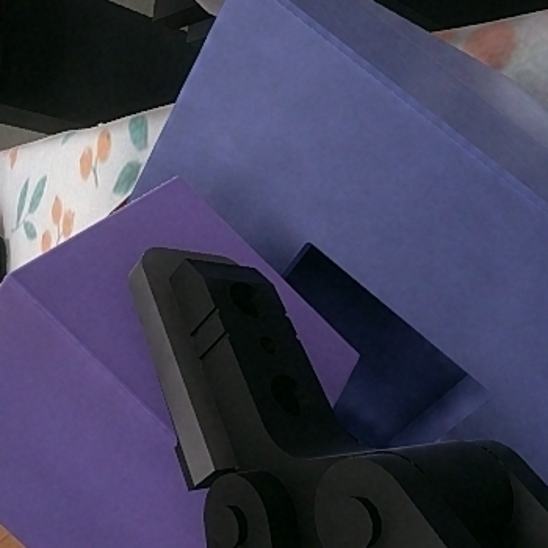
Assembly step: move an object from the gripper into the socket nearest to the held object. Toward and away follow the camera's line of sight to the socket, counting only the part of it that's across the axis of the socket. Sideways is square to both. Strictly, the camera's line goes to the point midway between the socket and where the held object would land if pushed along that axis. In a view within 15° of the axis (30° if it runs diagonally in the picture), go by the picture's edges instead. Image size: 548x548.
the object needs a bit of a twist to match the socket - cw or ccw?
ccw
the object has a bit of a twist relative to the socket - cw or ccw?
cw
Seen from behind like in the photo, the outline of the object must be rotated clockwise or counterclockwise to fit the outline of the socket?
counterclockwise
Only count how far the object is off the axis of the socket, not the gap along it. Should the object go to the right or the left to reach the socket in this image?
The right
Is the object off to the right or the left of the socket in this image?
The left
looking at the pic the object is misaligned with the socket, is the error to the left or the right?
to the left
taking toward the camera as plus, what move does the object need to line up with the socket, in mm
-1.9 mm
